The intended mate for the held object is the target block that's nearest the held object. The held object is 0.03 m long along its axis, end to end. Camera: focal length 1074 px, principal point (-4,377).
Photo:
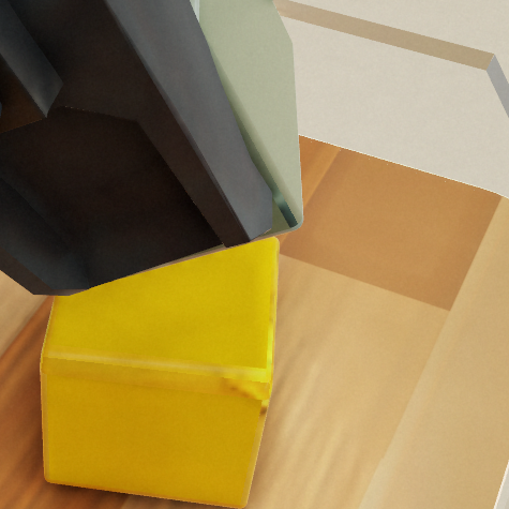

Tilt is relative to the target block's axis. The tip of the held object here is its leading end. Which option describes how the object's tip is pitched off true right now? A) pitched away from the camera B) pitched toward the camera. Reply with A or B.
A
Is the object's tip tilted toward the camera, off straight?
No.
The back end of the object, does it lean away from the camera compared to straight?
No
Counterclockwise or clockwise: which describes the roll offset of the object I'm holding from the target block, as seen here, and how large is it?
Counterclockwise, 2.7°.
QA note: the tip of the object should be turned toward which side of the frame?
Left
